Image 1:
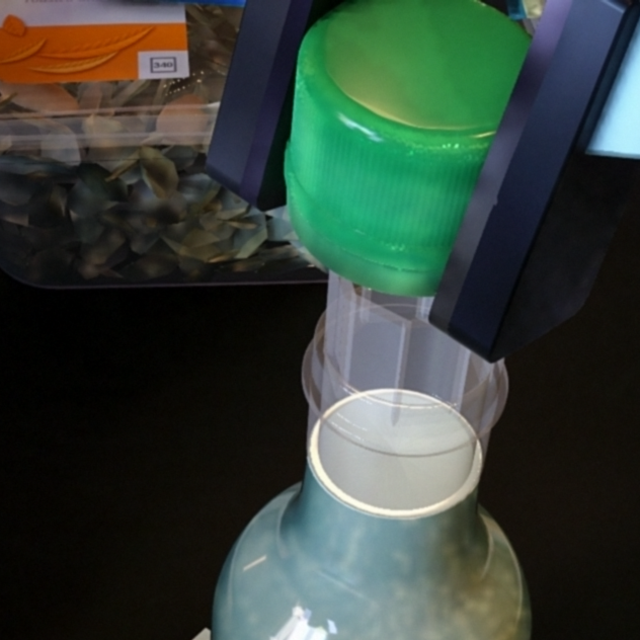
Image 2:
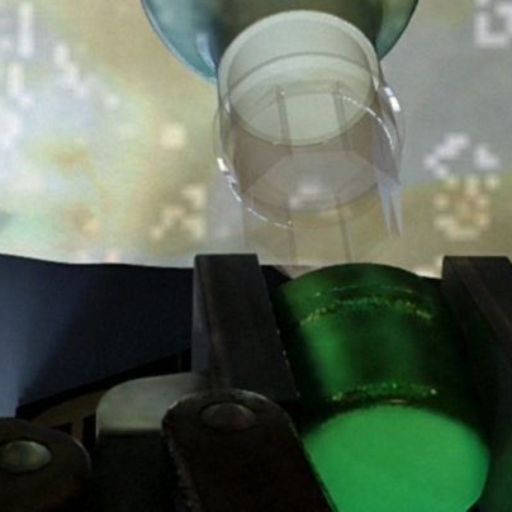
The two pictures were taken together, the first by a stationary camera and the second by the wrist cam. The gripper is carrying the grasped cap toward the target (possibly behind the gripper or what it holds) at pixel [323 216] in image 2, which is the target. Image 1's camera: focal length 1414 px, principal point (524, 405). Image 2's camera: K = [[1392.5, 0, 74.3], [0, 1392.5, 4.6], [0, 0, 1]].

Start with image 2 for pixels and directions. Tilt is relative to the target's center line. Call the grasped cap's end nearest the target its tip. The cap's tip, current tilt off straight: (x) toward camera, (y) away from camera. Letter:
x
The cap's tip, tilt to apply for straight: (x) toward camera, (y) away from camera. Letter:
y
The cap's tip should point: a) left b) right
b
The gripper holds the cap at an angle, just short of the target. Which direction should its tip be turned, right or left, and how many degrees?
Right, 3 degrees
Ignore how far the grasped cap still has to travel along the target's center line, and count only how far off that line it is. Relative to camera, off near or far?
Far
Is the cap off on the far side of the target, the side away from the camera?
Yes
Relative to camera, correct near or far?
Near
